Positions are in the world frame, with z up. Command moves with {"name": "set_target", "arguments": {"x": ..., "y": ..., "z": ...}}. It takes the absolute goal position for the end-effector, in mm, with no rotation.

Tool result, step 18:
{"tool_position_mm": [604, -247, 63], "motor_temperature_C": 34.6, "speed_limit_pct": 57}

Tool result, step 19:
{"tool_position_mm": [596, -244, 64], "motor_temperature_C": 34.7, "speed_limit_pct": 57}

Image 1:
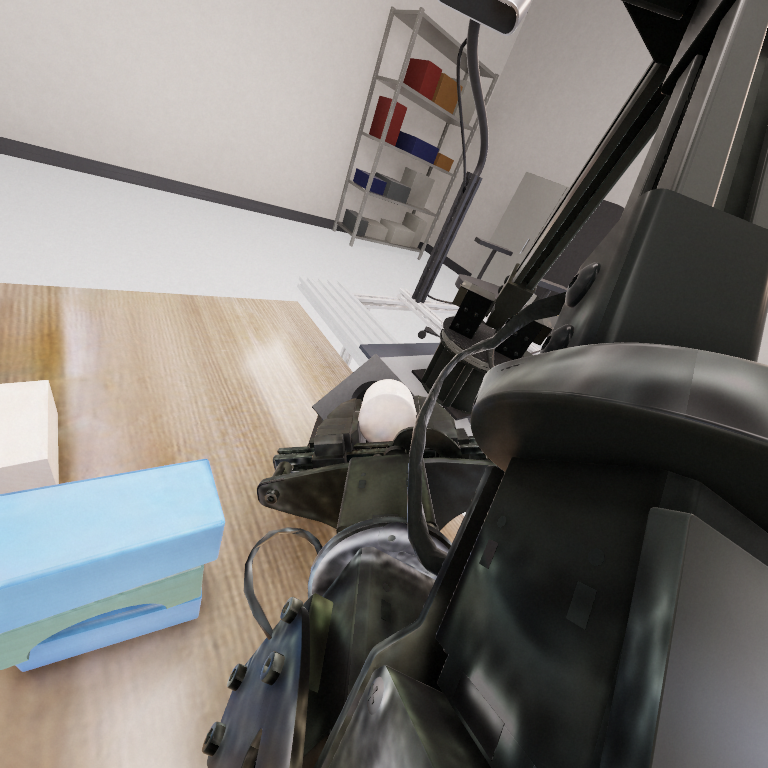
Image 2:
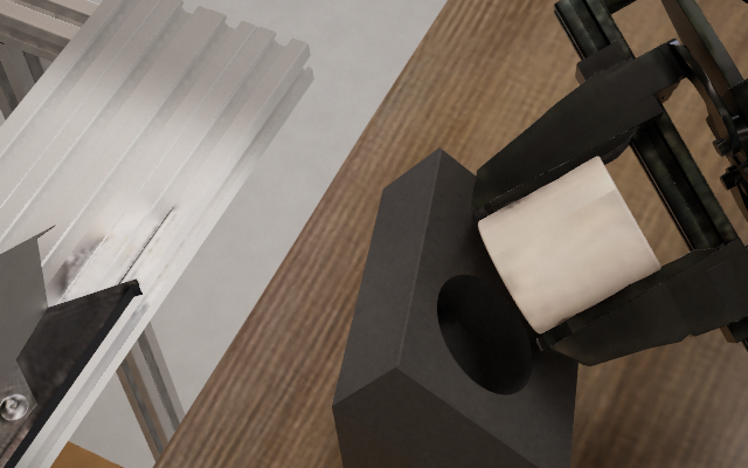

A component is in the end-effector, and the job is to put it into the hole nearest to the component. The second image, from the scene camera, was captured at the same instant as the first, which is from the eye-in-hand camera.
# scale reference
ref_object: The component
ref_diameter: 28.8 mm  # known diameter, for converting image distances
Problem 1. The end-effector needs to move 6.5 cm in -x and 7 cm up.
{"name": "set_target", "arguments": {"x": 531, "y": -244, "z": 134}}

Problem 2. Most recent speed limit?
57%

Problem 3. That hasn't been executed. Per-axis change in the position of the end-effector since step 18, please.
[-8, 3, 1]
